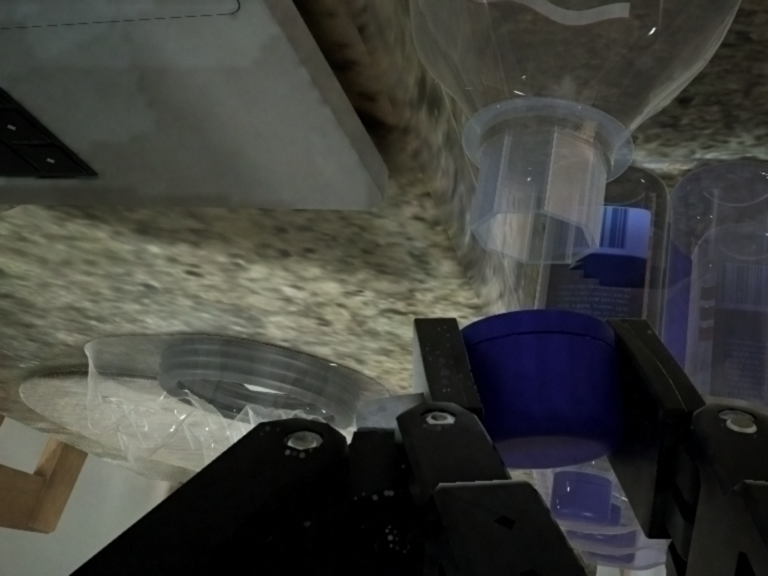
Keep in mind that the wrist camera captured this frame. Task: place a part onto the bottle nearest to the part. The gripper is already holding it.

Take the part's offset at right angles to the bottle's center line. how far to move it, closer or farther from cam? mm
closer, 3 mm
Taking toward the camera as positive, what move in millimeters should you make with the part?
3 mm
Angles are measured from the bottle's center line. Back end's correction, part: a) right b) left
b
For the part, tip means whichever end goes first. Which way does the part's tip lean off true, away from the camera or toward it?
Away
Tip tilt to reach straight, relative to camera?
2° toward the camera.
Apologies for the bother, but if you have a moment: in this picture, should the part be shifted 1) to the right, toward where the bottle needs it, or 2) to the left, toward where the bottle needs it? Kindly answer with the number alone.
2
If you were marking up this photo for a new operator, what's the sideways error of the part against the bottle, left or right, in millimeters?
Right, 2 mm
